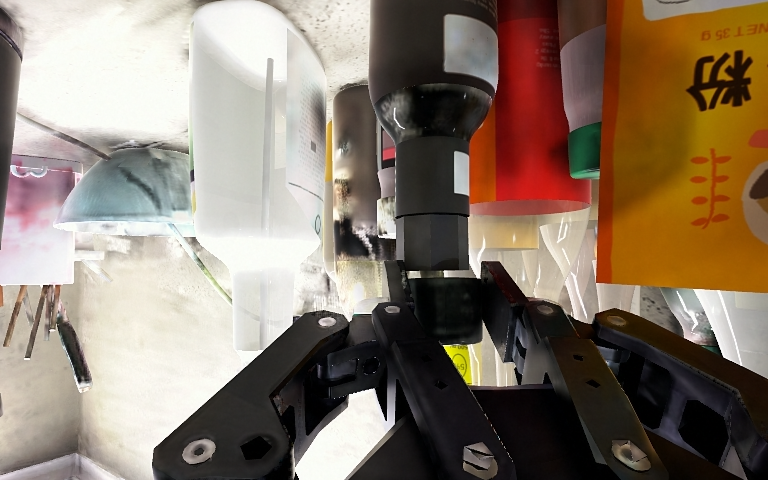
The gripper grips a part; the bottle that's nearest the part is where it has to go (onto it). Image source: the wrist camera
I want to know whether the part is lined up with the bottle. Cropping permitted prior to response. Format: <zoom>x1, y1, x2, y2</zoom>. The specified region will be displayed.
<zoom>360, 240, 500, 380</zoom>
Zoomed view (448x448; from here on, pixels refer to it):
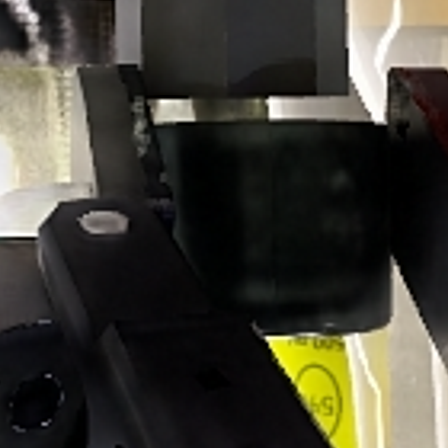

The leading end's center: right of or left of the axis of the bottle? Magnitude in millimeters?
right, 2 mm

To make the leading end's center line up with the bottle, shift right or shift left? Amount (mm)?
left, 2 mm

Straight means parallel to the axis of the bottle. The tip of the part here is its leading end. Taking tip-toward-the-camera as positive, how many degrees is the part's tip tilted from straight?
-4 degrees

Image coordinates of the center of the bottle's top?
[231, 97]

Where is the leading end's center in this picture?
[251, 125]

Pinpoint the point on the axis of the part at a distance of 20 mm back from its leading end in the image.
[256, 290]

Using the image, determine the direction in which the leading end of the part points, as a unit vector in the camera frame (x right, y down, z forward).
[-0.01, -0.99, 0.13]

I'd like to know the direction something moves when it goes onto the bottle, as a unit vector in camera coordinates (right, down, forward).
[-0.01, -1.00, 0.07]

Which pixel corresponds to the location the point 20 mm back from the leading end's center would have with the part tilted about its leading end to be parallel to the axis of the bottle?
[254, 288]

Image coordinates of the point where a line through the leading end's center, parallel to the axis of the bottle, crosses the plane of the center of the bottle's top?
[251, 97]
